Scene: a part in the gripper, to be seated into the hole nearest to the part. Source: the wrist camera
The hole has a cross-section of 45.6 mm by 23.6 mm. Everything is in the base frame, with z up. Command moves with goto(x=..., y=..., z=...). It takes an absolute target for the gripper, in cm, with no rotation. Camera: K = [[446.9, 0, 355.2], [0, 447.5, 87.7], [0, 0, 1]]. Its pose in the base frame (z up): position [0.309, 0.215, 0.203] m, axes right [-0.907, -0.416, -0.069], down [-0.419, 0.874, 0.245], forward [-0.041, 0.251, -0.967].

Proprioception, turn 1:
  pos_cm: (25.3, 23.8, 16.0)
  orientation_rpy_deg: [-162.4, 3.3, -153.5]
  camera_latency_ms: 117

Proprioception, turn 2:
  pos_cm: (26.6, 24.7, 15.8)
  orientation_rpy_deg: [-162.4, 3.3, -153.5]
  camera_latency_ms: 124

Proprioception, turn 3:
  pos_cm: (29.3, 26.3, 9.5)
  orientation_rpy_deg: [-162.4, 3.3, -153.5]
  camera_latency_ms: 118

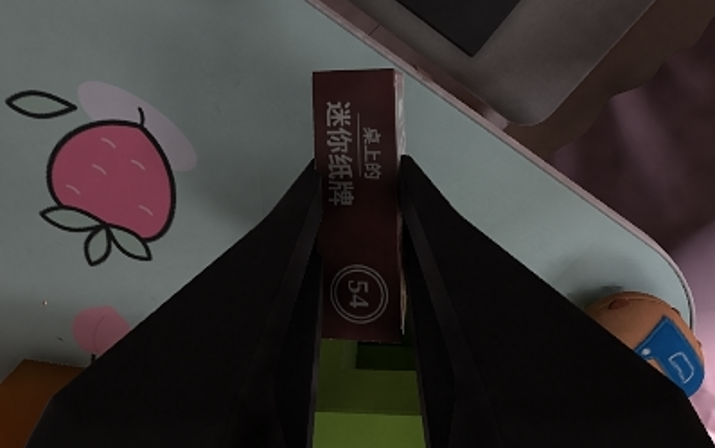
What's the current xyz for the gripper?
(29.3, 26.3, 9.5)
